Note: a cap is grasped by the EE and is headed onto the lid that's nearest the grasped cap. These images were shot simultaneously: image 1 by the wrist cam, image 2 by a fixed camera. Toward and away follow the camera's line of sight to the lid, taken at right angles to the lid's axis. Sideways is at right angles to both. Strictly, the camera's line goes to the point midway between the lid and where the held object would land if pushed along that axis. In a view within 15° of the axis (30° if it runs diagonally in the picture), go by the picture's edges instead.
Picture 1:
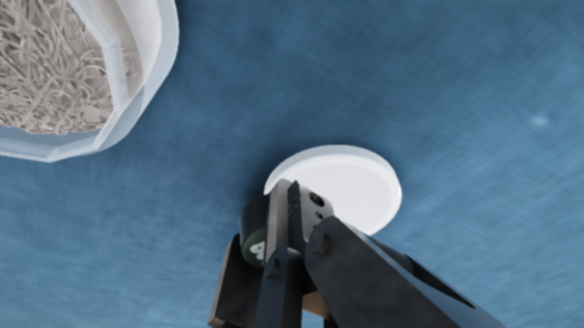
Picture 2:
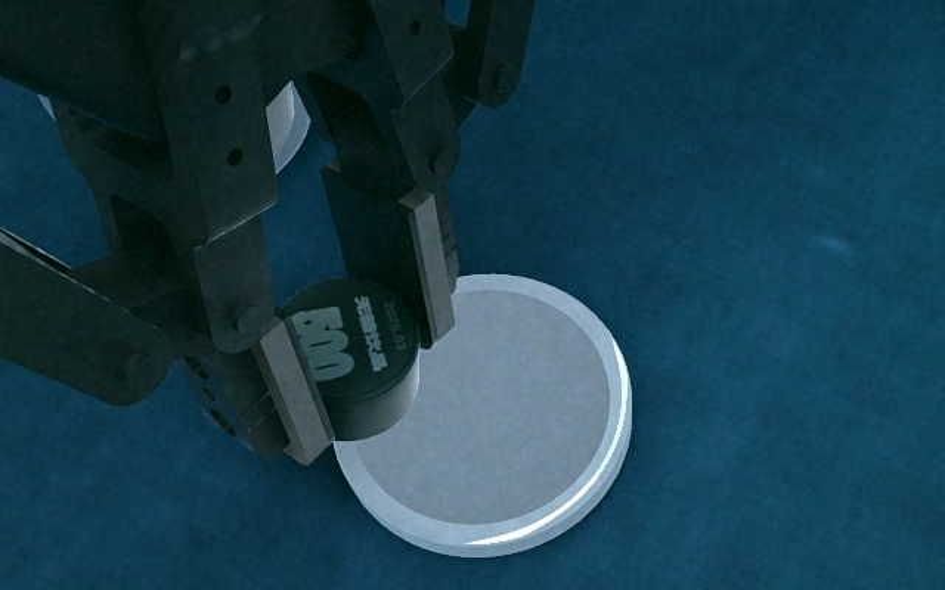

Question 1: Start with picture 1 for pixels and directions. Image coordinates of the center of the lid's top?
[331, 207]
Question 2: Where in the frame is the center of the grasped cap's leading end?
[273, 217]
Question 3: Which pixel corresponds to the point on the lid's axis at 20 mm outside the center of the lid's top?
[337, 247]
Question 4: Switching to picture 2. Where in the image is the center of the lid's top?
[478, 398]
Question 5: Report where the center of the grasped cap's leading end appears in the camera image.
[347, 378]
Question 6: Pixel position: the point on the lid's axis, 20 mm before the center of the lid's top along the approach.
[464, 349]
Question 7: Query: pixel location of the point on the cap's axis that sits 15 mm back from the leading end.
[344, 337]
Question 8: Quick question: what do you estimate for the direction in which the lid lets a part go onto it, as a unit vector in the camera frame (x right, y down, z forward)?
[0.13, 0.53, 0.83]
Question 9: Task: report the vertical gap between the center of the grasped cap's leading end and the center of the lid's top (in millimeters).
6 mm
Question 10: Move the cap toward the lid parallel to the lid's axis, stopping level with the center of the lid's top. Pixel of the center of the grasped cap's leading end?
[354, 392]
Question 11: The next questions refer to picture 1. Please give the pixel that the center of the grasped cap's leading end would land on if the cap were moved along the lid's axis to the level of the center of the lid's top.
[273, 206]
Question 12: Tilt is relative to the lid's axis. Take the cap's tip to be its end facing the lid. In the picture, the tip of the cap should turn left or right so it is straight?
right
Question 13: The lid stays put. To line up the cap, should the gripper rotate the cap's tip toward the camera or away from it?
Rotate the tip 3.5° toward the camera.
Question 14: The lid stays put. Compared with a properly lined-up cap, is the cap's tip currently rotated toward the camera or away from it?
The tip is rotated 3.5° away from the camera.
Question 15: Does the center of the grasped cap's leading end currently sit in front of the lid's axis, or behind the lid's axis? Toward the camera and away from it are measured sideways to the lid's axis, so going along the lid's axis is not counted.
In front
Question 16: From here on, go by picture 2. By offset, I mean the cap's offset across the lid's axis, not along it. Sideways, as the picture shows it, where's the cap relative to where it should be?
Too far left
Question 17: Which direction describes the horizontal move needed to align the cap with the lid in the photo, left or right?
Right
